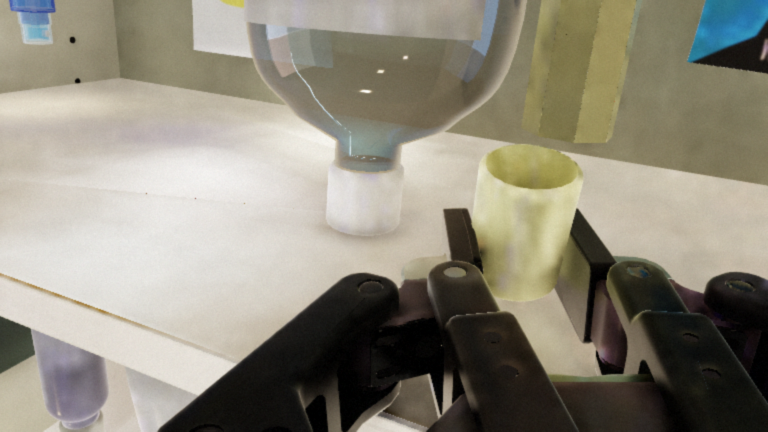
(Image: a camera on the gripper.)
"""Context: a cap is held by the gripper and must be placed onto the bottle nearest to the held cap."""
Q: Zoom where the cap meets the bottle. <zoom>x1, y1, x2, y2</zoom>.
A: <zoom>390, 50, 660, 320</zoom>
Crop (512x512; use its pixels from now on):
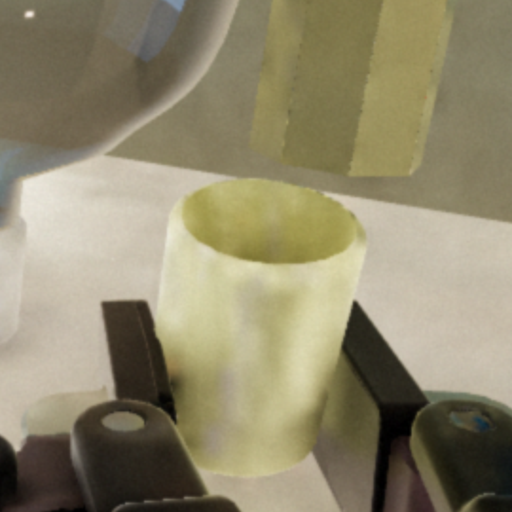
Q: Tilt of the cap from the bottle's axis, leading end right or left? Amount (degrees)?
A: 0°
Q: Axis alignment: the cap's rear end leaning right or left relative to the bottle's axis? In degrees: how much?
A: 0°
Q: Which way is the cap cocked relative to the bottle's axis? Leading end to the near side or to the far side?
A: Near side
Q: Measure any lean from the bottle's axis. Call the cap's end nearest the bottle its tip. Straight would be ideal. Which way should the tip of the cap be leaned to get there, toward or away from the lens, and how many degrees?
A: Away from the lens, 14°
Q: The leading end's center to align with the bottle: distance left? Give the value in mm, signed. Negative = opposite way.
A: -6.6
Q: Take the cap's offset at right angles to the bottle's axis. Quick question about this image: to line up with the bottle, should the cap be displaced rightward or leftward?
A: It should be displaced rightward.
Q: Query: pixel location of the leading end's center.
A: (267, 219)
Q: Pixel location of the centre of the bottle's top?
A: (334, 156)
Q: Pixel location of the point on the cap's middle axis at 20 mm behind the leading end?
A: (247, 345)
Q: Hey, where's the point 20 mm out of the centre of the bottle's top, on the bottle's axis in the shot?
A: (305, 306)
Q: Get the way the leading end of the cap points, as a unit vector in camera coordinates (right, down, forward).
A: [-0.01, -0.82, -0.57]
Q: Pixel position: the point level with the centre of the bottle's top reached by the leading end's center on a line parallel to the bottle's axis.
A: (279, 150)
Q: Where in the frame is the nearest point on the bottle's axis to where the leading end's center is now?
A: (321, 225)
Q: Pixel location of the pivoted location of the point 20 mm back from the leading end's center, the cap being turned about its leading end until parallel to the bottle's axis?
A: (243, 361)
